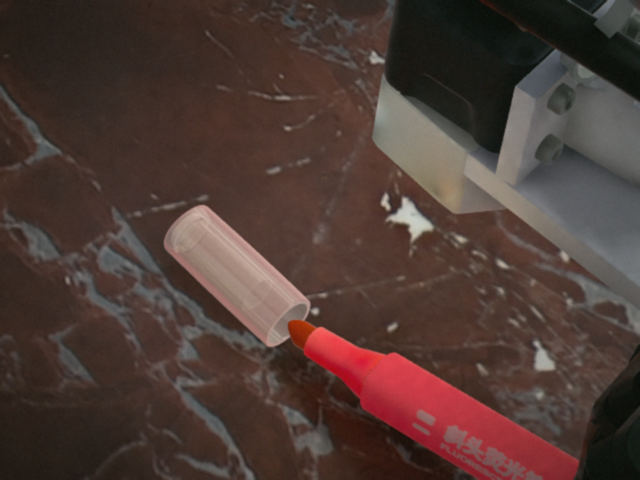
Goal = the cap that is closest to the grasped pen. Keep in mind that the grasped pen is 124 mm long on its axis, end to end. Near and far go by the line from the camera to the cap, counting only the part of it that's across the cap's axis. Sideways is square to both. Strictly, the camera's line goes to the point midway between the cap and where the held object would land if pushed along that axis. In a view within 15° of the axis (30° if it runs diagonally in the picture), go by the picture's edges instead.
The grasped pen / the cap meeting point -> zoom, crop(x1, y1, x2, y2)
crop(240, 270, 400, 430)
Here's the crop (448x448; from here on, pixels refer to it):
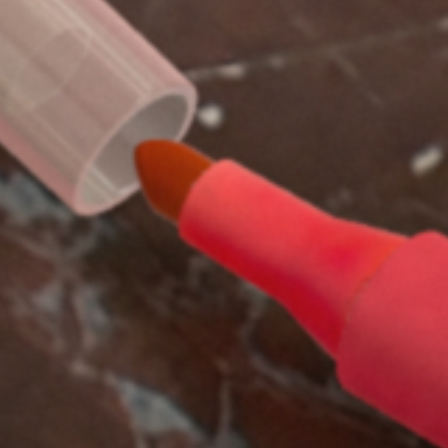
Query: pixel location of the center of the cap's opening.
(135, 149)
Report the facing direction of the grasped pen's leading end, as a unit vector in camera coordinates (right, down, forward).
[-0.78, -0.45, 0.44]
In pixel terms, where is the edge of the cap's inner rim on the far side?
(153, 166)
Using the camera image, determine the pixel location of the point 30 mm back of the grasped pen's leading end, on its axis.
(428, 332)
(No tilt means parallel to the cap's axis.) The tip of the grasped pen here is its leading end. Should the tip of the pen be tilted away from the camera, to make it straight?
No
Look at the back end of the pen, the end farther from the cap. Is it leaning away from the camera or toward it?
Toward it
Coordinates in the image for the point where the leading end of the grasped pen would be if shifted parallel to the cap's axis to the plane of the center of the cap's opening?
(132, 152)
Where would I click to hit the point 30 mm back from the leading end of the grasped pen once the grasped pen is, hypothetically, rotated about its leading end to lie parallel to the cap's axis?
(394, 394)
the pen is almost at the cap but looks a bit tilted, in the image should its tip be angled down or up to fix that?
its tip should be angled up.
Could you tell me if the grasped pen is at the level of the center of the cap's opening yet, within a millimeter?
yes
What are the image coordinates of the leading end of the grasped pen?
(140, 159)
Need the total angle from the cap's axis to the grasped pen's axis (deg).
12°
